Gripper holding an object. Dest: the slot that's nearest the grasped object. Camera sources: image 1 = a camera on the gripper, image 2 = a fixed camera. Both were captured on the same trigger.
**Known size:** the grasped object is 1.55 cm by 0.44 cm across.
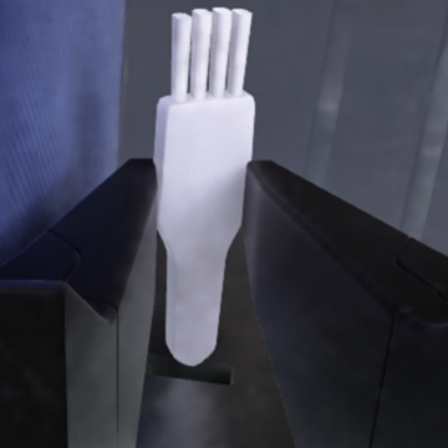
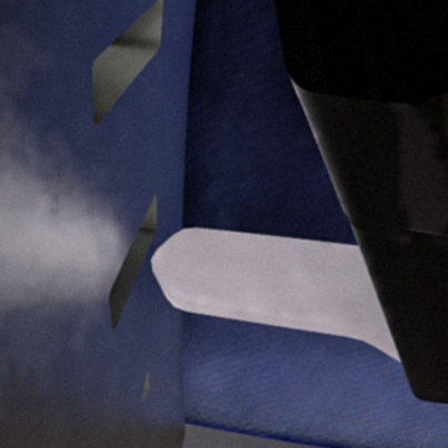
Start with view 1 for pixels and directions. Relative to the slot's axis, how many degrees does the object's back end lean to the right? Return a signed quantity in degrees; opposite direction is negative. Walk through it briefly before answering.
Leading end at (189, 359)
50 mm back along its center line: (206, 92)
If it were straight, that would be at (212, 89)
The difference has a component of 5.1 px to the left
At about 6.76 px/mm, that's 5.1 / 6.76 = 0.8 mm
Its back end leans asin(0.8 / 50) = 1° that way, so its leading end points to the right
Answer: -1
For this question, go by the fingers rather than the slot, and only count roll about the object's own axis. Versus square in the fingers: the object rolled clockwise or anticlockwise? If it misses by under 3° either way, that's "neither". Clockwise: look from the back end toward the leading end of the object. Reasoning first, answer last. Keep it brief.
Across its leading end, its midline runs from (175, 362) to (203, 356)
Square in the fingers, that would run from (174, 358) to (204, 359)
So it's rolled about 19° anticlockwise
Answer: Anticlockwise
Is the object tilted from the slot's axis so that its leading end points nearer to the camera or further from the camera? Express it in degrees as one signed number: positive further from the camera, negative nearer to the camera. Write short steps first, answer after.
Leading end at (189, 359)
50 mm back along its center line: (206, 92)
If it were straight, that would be at (212, 89)
The difference has a component of 3.8 px nearer to the camera
At about 2.11 px/mm, that's 3.8 / 2.11 = 1.8 mm
Its back end leans asin(1.8 / 50) = 2° that way, so its leading end points further from the camera
Answer: +2
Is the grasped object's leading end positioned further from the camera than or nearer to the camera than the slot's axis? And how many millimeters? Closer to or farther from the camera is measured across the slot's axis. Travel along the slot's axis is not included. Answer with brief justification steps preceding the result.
View 1: leading end at (189, 359), slot at (185, 368)
View 2: leading end at (153, 264), slot at (135, 258)
Let g be the gap along the axis, d the offset away from view 1's camera, and s the offset to the right in view 1
s ≈ 0.5 mm
In view 1 it looks 1.6 mm out along the axis: 0.76 g + 0.65 d = 1.6
In view 2 it looks 0.3 mm across the axis (down is positive): 0.72 d + 0.7 s = 0.3
Solving: g = 2.2 mm, d = -0.1 mm
Answer: 0.1 mm nearer
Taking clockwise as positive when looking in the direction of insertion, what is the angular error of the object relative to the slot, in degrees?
-27°
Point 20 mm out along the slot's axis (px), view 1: (193, 271)
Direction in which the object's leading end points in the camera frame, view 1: [-0.01, 0.93, 0.38]
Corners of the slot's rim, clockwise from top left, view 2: (156, 192), (156, 229), (113, 334), (108, 295)
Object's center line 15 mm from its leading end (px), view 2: (296, 283)
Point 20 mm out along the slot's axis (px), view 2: (322, 290)
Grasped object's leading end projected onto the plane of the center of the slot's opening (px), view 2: (133, 261)
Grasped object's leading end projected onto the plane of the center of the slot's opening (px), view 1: (188, 369)
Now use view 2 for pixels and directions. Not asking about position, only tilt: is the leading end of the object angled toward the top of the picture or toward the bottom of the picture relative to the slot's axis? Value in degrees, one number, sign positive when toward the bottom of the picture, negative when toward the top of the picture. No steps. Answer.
+2
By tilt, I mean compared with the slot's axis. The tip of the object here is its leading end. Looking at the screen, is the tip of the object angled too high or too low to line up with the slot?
Too low
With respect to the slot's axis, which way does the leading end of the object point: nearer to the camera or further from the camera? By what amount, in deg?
1° further
